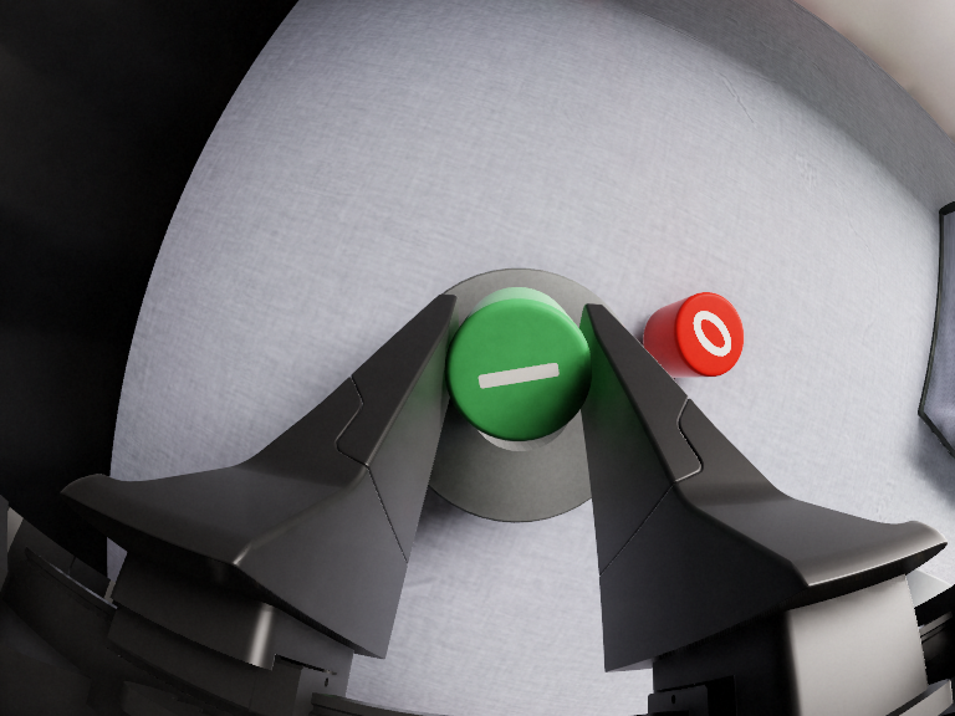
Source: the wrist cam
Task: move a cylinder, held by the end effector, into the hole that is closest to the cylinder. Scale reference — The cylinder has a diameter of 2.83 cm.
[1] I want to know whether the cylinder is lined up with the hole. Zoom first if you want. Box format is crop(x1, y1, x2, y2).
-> crop(370, 140, 740, 510)
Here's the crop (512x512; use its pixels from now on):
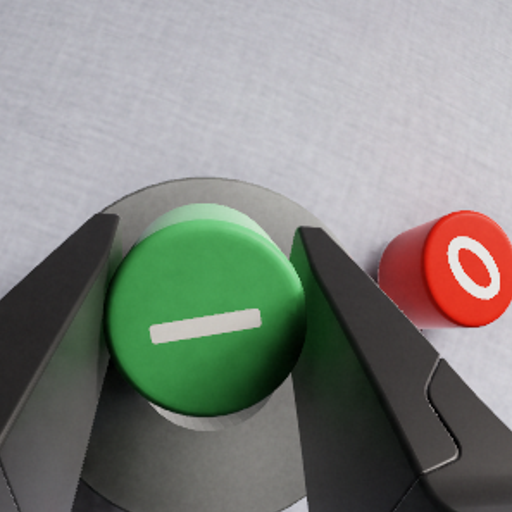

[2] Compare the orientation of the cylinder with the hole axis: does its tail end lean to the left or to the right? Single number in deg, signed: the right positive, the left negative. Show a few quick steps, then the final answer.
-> Leading end at (203, 280)
20 mm back along its center line: (204, 308)
If it were straight, that would be at (216, 268)
The difference has a component of 11.5 px to the left
At about 6.65 px/mm, that's 11.5 / 6.65 = 1.7 mm
Its tail end leans asin(1.7 / 20) = 5° that way, so its leading end points to the right
So: -5

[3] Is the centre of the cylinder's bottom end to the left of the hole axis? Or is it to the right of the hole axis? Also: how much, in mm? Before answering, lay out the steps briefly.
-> Leading end at (203, 280), hole at (209, 355)
Gap along the axis ≈ 6.5 mm
Pushed straight in, it lands at (200, 283)
Its miss has a component of 8.8 px to the left
Scale that way ≈ 5.14 px/mm
Offset = 8.8 / 5.14 = 1.7 mm
So: left, 1.7 mm

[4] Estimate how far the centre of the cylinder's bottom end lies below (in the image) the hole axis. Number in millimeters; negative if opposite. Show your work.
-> Leading end at (203, 280), hole at (209, 355)
Gap along the axis ≈ 6.5 mm
Pushed straight in, it lands at (200, 283)
Its miss has a component of 72.8 px toward the top of the picture
Scale that way ≈ 5.17 px/mm
Offset = 72.8 / 5.17 = 14.1 mm
So: -14.1

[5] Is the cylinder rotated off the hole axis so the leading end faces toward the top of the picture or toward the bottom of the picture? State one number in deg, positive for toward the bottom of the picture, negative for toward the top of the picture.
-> -17

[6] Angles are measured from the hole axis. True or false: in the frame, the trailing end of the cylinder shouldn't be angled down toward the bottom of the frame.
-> True

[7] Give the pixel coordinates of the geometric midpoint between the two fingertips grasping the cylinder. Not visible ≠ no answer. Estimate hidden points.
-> (196, 245)

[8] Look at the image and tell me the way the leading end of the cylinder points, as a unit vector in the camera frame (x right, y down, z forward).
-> [0.08, -0.25, 0.97]

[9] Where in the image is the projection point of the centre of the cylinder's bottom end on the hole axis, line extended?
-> (213, 357)
